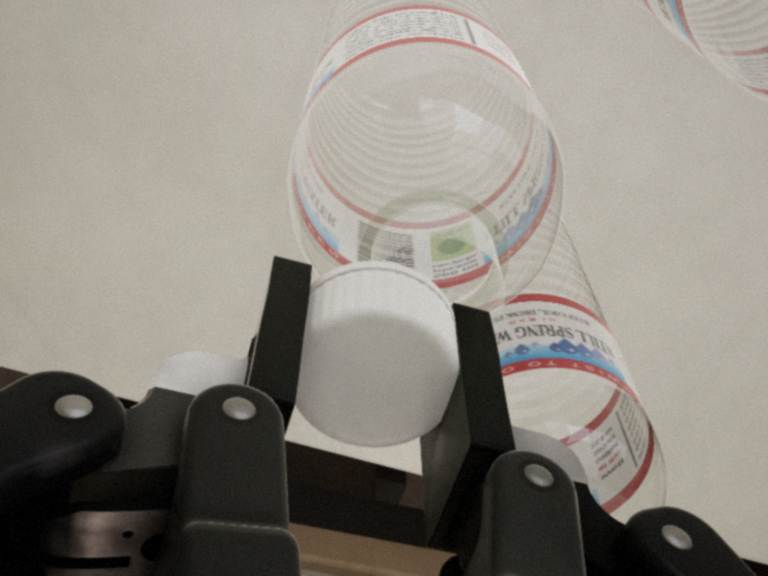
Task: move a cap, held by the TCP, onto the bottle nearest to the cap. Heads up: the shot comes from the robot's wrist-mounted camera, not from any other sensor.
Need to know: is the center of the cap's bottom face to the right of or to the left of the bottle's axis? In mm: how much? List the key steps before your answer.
Leading end at [374, 332], bottle at [433, 261]
Gap along the axis ≈ 23.1 mm
Pushed straight on, it lands at [375, 267]
Its miss has a component of 57.9 px to the left
Scale that way ≈ 5.09 px/mm
Offset = 57.9 / 5.09 = 11.4 mm
Answer: left, 11.4 mm

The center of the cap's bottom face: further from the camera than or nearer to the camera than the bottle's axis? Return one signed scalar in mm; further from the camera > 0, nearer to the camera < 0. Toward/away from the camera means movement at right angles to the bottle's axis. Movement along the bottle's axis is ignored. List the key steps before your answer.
Leading end at [374, 332], bottle at [433, 261]
Gap along the axis ≈ 23.1 mm
Pushed straight on, it lands at [375, 267]
Its miss has a component of 4.0 px further from the camera
Scale that way ≈ 4.46 px/mm
Offset = 4.0 / 4.46 = 0.9 mm
Answer: 0.9

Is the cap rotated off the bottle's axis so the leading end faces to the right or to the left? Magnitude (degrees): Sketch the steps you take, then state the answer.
Leading end at [374, 332]
10 mm back along its center line: [373, 366]
If it were straight, that would be at [373, 365]
The difference has a component of 0.0 px to the right
At about 6.13 px/mm, that's 0.0 / 6.13 = 0.0 mm
Its back end leans asin(0.0 / 10) = 0° that way
Answer: 0°
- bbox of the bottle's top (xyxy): [357, 191, 509, 324]
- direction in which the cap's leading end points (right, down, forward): [0.00, -0.51, 0.86]
